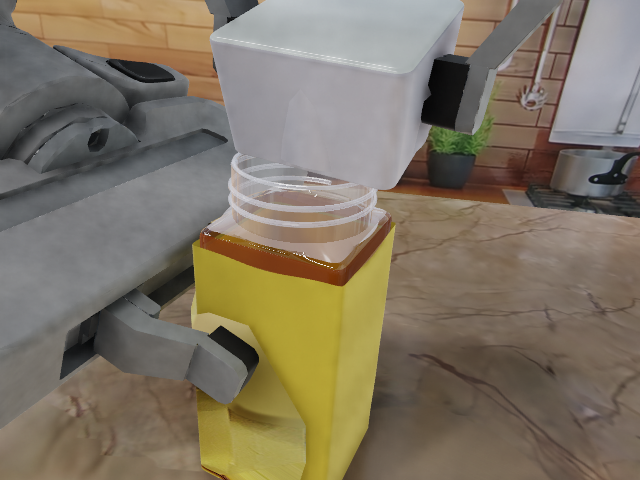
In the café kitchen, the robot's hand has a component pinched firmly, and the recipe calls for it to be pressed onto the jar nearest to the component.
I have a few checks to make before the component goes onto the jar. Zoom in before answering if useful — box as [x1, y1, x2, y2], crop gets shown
[140, 0, 500, 360]
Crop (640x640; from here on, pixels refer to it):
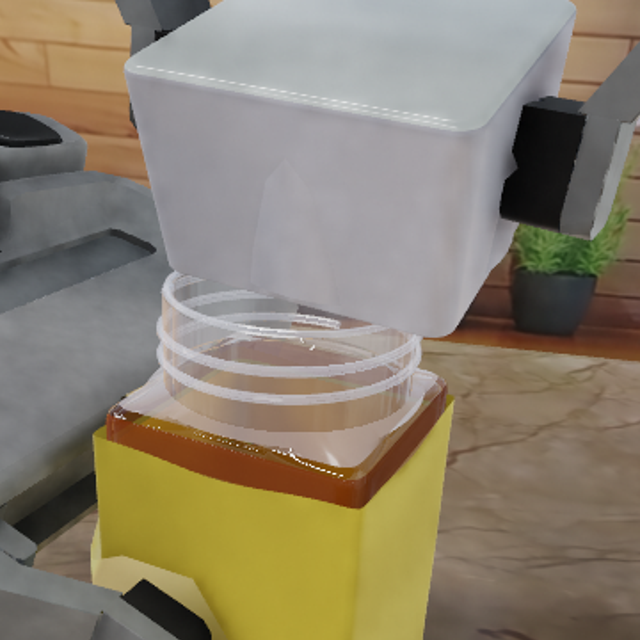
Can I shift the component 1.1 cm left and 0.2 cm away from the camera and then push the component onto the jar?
Not yet. Swing the component's upper end 4° right and 16° away from the camera, pivoting on its bottom. Then make that move, and slide it straight on.
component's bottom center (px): (359, 229)
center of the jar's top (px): (292, 287)
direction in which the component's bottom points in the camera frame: [0.01, 0.74, 0.67]
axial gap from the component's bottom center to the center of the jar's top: 1.2 cm
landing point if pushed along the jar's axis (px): (354, 294)
